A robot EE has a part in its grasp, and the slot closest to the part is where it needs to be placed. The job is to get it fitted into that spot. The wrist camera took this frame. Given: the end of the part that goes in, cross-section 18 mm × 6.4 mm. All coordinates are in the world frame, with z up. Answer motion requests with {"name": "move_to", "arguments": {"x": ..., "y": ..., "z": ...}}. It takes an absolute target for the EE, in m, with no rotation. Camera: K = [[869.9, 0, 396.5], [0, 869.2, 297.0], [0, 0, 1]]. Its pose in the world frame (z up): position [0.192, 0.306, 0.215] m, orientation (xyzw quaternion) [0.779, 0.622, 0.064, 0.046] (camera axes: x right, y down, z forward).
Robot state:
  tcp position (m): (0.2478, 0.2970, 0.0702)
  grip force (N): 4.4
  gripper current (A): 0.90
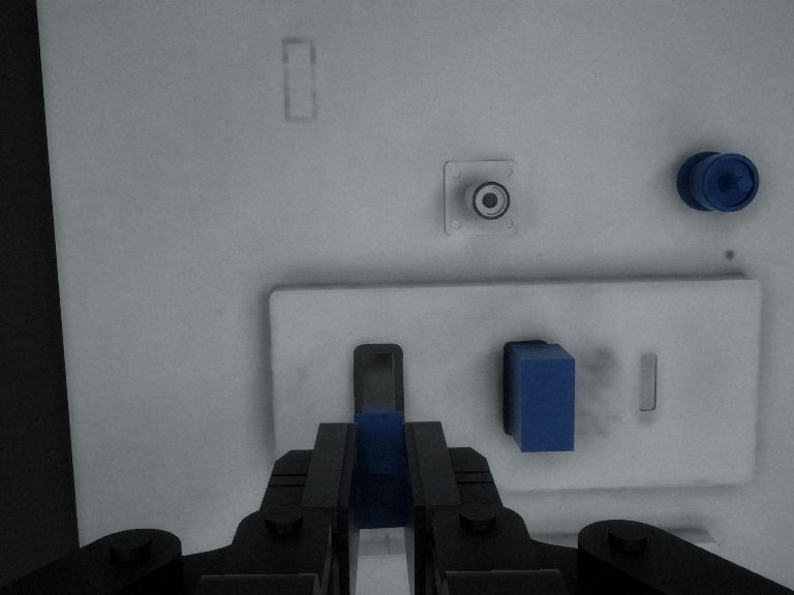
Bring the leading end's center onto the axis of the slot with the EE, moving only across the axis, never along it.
{"name": "move_to", "arguments": {"x": 0.2454, "y": 0.2979, "z": 0.0702}}
